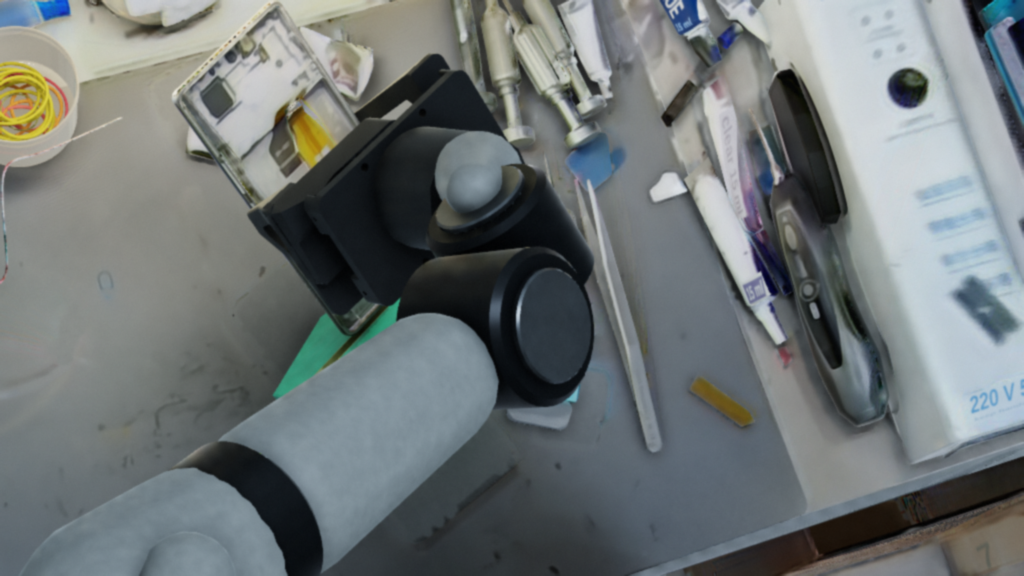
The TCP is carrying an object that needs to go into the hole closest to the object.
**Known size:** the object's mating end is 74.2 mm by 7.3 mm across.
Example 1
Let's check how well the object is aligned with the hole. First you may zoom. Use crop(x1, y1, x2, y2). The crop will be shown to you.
crop(80, 0, 630, 550)
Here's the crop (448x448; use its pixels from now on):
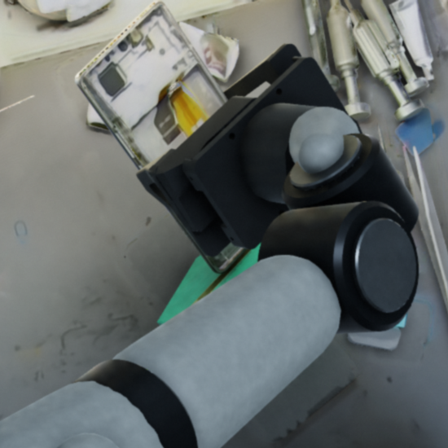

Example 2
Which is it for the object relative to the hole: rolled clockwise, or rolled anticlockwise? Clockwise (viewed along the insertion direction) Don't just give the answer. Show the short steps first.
Across its leading end, its midline runs from [219, 275] to [291, 201]
Matched to the hole, that would run from [217, 274] to [294, 201]
So it's rolled about 5° anticlockwise
=> Anticlockwise

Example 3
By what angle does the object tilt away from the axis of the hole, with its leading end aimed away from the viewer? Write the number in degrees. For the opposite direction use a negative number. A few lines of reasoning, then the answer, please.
Leading end at [256, 237]
50 mm back along its center line: [214, 178]
If it were straight, that would be at [206, 180]
The difference has a component of 3.1 px toward the viewer
At about 0.46 px/mm, that's 3.1 / 0.46 = 6.7 mm
Its back end leans asin(6.7 / 50) = 8° that way, so its leading end points away from the viewer
=> 8

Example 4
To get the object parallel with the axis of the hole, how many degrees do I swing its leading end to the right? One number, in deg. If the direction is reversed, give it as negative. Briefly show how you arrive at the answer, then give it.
Leading end at [256, 237]
50 mm back along its center line: [214, 178]
If it were straight, that would be at [206, 180]
The difference has a component of 7.5 px to the right
At about 1.6 px/mm, that's 7.5 / 1.6 = 4.7 mm
Its back end leans asin(4.7 / 50) = 5° that way, so its leading end points to the left
=> 5

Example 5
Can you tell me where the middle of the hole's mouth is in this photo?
[234, 263]

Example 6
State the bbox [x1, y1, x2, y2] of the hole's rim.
[192, 222, 275, 306]

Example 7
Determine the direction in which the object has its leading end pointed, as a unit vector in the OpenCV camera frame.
[0.49, 0.73, 0.47]

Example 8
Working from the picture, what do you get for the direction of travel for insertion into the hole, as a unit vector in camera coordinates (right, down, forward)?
[0.61, 0.71, 0.35]

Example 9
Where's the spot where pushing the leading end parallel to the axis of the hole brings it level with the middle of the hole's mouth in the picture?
[258, 240]

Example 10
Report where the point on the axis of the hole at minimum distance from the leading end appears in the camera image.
[231, 260]
